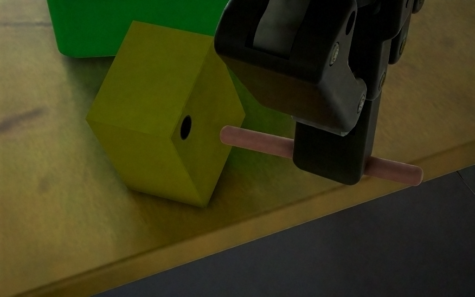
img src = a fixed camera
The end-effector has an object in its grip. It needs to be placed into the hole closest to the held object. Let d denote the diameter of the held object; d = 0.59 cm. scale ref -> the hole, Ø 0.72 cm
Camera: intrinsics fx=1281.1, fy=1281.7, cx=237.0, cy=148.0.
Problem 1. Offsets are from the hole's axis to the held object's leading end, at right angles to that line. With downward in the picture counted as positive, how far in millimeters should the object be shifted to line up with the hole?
+0.7 mm

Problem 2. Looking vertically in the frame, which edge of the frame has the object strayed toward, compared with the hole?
The top edge

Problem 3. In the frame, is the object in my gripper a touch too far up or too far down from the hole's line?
up

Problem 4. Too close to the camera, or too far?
Too far.

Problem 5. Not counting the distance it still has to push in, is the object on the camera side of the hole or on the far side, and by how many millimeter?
On the far side, 1.8 mm.
